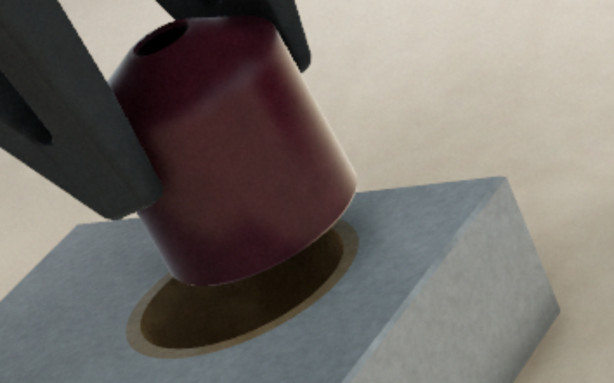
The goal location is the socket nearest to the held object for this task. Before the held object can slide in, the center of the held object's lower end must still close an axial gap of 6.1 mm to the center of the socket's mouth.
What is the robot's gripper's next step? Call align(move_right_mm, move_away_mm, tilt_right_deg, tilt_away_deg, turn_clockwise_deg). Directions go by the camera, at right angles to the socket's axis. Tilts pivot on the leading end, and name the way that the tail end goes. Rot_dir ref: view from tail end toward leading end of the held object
align(-6.6, -3.0, 4, 2, 0)
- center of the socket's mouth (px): (241, 284)
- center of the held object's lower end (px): (263, 222)
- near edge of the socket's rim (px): (260, 327)
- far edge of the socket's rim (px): (224, 245)
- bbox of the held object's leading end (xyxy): [169, 160, 357, 287]
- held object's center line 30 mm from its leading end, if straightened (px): (178, 41)
